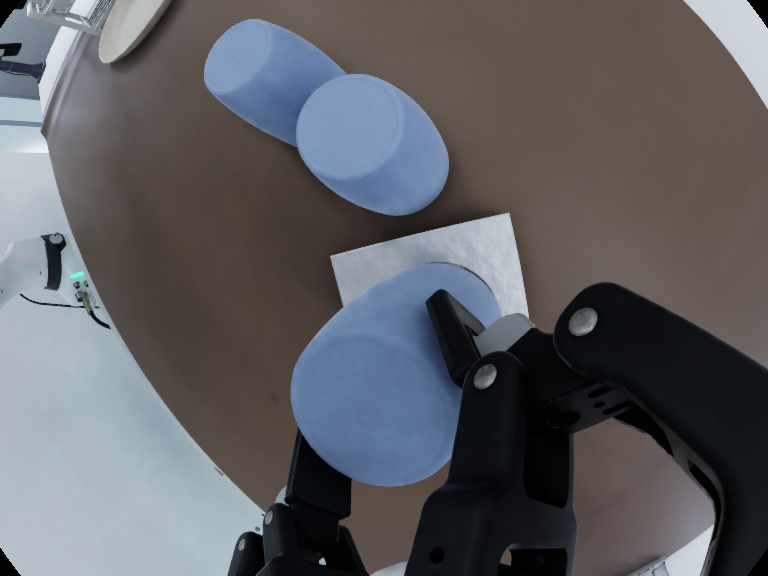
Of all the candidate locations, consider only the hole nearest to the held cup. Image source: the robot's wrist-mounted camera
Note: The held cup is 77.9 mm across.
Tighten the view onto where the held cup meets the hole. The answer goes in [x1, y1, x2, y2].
[290, 210, 590, 510]
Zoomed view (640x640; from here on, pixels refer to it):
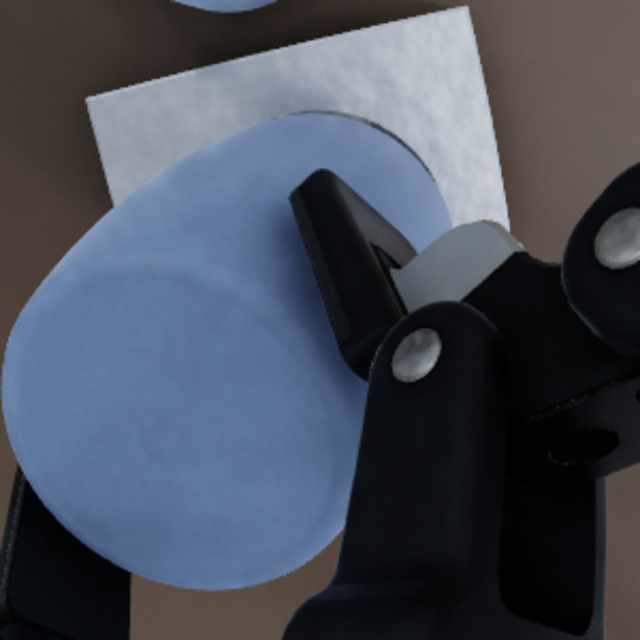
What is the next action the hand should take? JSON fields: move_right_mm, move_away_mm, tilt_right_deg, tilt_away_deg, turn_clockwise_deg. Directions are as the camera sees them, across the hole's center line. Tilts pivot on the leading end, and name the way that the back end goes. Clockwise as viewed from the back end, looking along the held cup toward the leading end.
{"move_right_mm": 0.2, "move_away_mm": 3.8, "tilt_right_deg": 6, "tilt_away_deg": 2, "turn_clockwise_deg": 0}
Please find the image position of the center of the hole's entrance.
(319, 240)
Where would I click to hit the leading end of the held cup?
(312, 257)
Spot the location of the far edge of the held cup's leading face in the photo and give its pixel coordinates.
(272, 378)
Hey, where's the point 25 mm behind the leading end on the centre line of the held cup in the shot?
(293, 282)
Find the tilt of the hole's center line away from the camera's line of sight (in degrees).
18
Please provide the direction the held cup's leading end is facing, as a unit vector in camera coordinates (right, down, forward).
[0.34, -0.11, 0.93]
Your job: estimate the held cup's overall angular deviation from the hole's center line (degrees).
7
